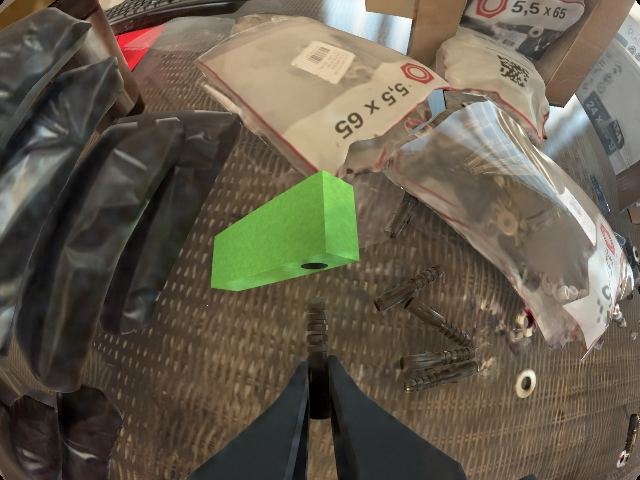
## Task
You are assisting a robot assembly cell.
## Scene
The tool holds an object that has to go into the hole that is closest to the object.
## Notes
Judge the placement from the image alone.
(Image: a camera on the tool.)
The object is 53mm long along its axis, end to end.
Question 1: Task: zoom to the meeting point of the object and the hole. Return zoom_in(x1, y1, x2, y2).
zoom_in(250, 260, 380, 390)
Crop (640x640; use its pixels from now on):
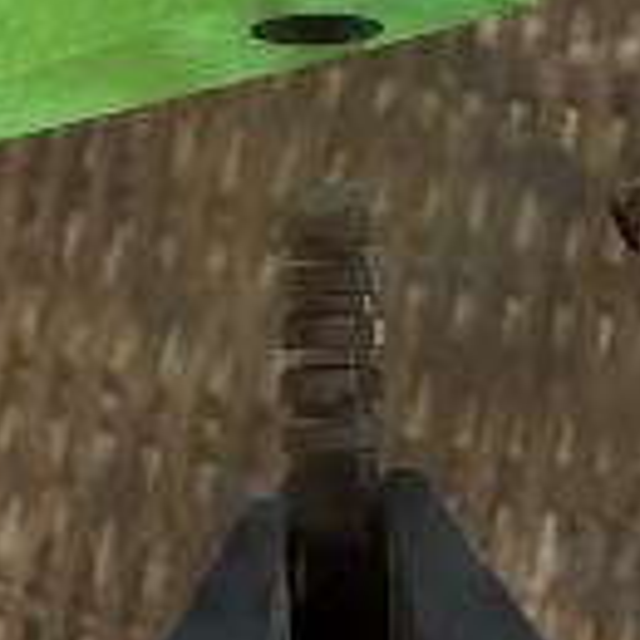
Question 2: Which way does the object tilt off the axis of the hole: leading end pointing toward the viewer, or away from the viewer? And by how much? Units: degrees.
away, 3°
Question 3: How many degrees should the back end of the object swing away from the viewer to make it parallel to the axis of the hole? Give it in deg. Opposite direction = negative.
3
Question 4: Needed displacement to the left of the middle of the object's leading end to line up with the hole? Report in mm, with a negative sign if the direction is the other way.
0.3
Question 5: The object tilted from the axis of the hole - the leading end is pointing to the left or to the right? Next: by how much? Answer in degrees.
0°
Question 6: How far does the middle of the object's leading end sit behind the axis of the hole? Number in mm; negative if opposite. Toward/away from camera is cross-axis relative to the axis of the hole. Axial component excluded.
8.9
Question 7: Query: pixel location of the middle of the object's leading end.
(324, 187)
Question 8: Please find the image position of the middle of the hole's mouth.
(316, 30)
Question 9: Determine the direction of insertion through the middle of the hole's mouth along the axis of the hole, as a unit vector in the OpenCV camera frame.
[-0.03, -0.94, 0.33]
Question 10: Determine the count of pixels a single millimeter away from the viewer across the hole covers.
2.8
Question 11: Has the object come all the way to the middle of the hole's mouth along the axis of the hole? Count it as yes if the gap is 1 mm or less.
no
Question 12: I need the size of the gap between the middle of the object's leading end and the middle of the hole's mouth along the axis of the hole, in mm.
12.4 mm
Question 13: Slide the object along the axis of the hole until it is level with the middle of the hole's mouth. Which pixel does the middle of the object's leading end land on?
(320, 53)
